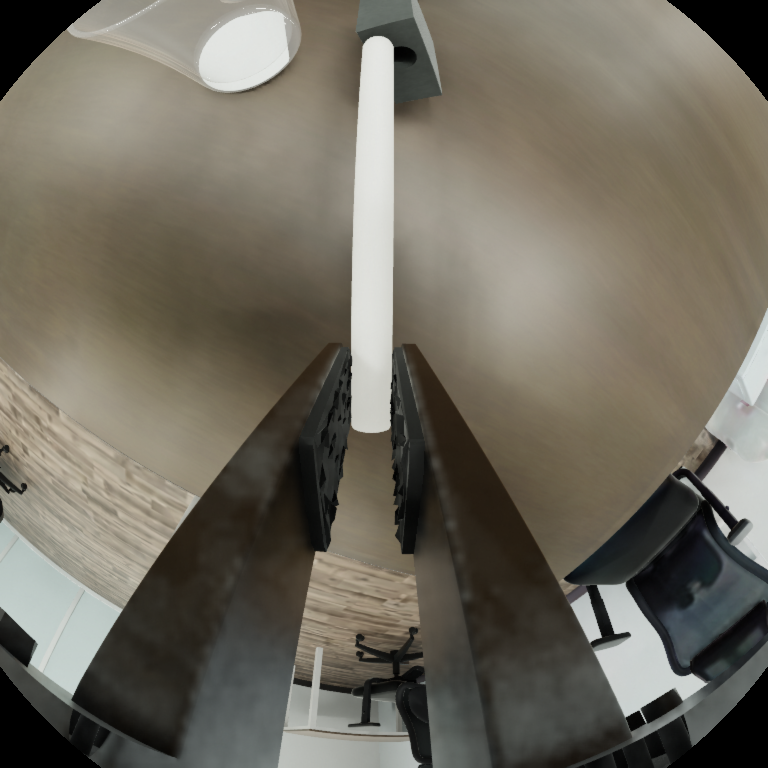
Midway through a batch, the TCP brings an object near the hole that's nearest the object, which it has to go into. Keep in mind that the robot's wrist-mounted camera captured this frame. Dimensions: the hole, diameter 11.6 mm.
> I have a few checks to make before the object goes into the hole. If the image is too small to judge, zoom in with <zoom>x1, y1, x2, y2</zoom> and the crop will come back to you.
<zoom>300, 0, 440, 140</zoom>
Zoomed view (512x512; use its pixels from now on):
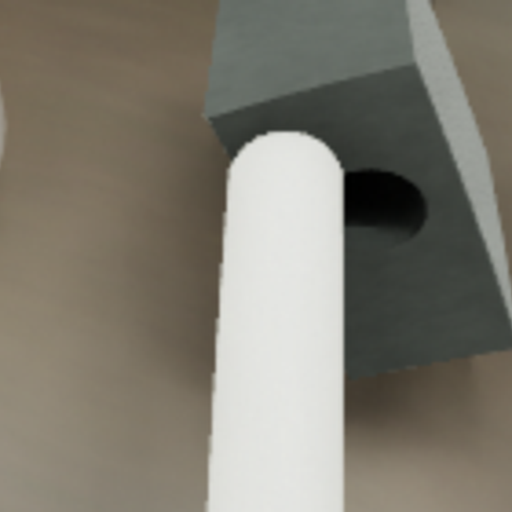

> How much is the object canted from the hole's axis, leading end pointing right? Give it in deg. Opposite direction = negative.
1

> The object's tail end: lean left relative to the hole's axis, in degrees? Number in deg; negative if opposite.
1

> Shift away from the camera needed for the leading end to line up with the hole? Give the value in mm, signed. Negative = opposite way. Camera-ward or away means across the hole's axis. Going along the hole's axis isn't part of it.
8.3

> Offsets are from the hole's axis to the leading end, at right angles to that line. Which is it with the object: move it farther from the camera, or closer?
Move it farther from the camera, 8.3 mm.

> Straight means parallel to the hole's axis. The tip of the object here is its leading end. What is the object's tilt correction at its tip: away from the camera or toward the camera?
The tip needs 10° away from the camera.

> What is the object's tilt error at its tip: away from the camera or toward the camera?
The tip is off by 10° toward the camera.
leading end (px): [286, 158]
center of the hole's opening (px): [370, 210]
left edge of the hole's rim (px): [313, 211]
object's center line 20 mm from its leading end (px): [281, 283]
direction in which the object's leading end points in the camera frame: [0.01, -0.99, -0.17]
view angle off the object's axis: 40°
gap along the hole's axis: 1.5 mm
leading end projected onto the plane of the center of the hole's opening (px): [286, 152]
